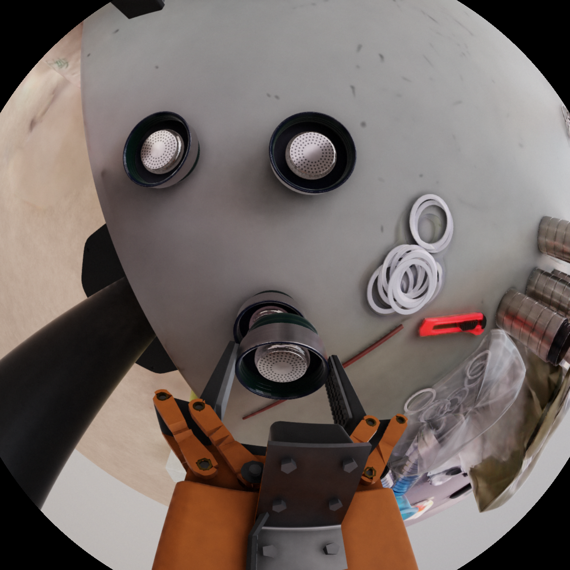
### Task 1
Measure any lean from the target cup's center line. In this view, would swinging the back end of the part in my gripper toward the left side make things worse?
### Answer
Yes
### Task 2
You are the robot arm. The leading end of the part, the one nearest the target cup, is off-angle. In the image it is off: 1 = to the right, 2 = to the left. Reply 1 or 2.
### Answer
1
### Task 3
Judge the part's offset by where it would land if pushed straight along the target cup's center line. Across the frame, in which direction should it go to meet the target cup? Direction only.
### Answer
left
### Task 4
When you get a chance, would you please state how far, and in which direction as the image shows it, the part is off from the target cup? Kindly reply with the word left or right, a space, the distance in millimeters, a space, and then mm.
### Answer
right 10.3 mm
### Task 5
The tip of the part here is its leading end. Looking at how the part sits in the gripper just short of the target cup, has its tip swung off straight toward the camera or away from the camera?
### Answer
Its tip has swung 11° toward the camera.
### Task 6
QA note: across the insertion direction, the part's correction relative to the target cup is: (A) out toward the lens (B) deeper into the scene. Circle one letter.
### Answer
B
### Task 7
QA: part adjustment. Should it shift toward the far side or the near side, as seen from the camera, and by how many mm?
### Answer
Far side, 3.2 mm
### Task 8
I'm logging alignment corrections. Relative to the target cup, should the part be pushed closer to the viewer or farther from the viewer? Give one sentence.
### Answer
It should be pushed farther from the viewer.
